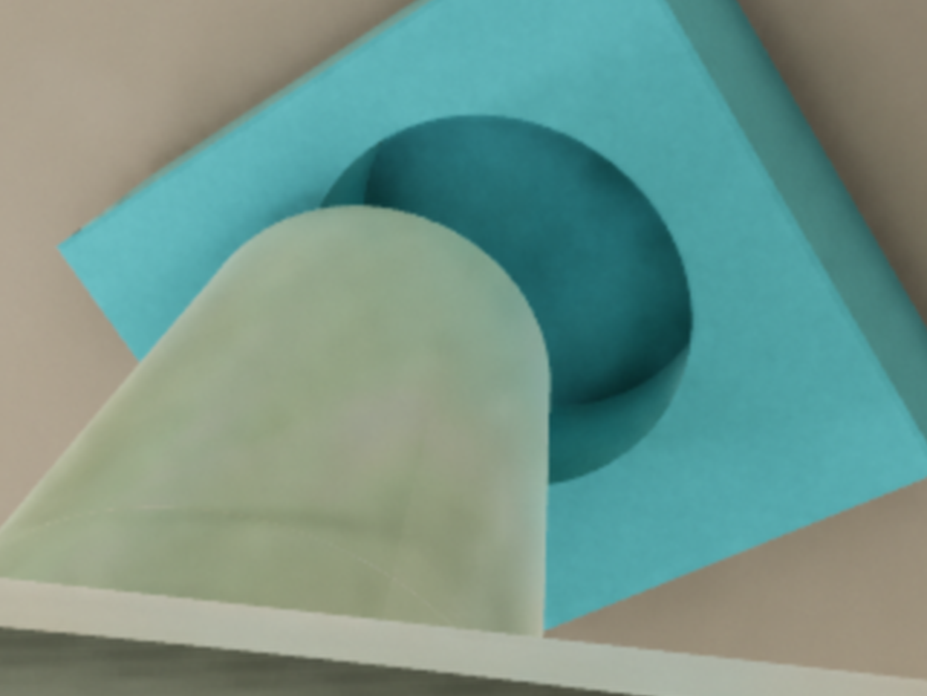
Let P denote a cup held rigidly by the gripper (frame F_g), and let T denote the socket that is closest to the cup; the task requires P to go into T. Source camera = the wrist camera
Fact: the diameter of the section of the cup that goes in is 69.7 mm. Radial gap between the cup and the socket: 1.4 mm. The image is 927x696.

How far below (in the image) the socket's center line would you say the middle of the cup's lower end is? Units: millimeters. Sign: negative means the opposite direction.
9.3

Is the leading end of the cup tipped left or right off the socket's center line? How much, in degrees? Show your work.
Leading end at (371, 369)
50 mm back along its center line: (314, 518)
If it were straight, that would be at (269, 504)
The difference has a component of 44.3 px right
At about 6.11 px/mm, that's 44.3 / 6.11 = 7.3 mm
Its rear end leans asin(7.3 / 50) = 8° that way, so its leading end points left
So: left, 8 deg

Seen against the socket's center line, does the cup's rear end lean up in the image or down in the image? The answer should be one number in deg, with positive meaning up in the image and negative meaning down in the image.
-2

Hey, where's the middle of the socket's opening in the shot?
(490, 310)

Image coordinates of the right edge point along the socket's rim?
(691, 337)

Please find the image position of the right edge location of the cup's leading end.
(548, 382)

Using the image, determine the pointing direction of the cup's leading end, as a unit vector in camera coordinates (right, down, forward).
[0.17, -0.50, 0.85]

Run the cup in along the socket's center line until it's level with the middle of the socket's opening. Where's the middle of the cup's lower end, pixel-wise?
(390, 343)
